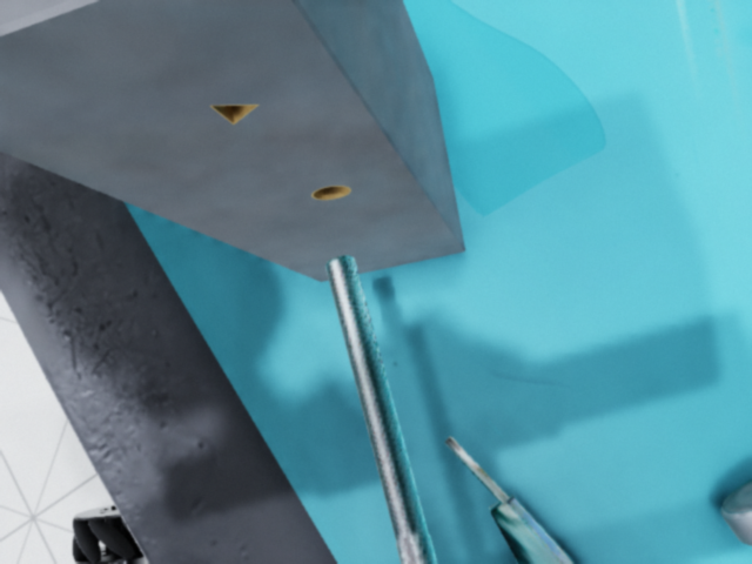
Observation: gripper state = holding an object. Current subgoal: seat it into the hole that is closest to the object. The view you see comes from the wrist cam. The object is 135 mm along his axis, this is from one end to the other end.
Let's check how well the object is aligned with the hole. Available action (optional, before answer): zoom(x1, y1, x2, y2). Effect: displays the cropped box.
zoom(110, 90, 470, 450)
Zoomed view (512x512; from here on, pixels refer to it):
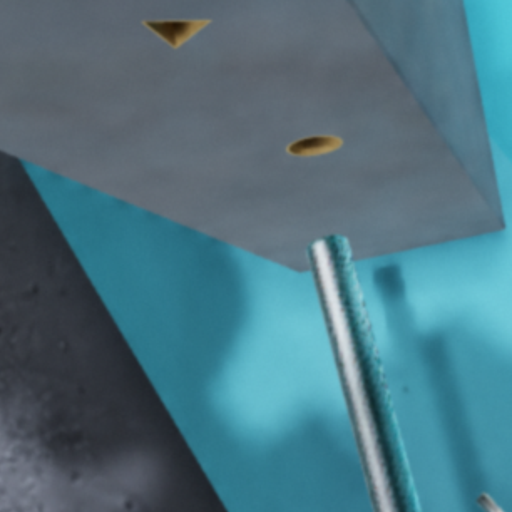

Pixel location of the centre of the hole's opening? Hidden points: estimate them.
(314, 146)

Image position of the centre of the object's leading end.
(325, 240)

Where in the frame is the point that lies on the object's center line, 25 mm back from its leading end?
(379, 443)

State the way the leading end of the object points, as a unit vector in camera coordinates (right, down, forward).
[-0.26, -0.94, 0.21]

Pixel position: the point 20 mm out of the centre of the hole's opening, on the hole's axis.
(338, 309)

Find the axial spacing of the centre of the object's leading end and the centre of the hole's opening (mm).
11 mm

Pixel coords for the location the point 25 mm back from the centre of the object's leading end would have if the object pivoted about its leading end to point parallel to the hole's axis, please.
(356, 448)

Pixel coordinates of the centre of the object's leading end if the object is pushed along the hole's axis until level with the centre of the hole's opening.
(313, 155)

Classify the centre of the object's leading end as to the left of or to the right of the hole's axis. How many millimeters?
0 mm

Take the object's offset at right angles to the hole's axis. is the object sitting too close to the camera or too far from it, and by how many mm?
too far from the camera, 3 mm

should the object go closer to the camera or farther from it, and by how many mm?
closer to the camera, 3 mm

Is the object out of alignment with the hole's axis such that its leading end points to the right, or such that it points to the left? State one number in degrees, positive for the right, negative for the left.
-6.2

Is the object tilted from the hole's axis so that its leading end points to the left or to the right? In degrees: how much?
left, 6.2 degrees
